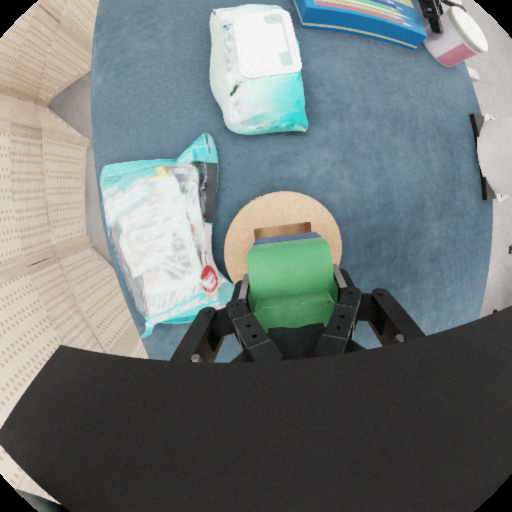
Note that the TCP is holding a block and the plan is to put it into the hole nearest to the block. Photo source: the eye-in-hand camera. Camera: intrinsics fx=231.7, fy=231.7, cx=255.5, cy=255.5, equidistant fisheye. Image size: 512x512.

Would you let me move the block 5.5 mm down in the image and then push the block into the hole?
Not yet. That move goes the wrong way. Swing the block's back end 9° right, pivoting on its leading end. Move the block 5.5 mm up in the image. Then slide it straight in.

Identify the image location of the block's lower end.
(289, 263)

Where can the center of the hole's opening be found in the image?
(285, 253)

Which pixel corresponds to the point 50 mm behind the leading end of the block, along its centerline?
(291, 279)

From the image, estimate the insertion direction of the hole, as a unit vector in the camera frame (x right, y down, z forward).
[-0.05, -0.25, 0.97]

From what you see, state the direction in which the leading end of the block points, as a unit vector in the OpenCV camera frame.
[0.11, -0.22, 0.97]

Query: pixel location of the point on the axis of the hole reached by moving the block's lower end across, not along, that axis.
(289, 258)

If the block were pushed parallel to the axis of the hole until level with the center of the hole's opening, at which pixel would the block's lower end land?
(285, 258)
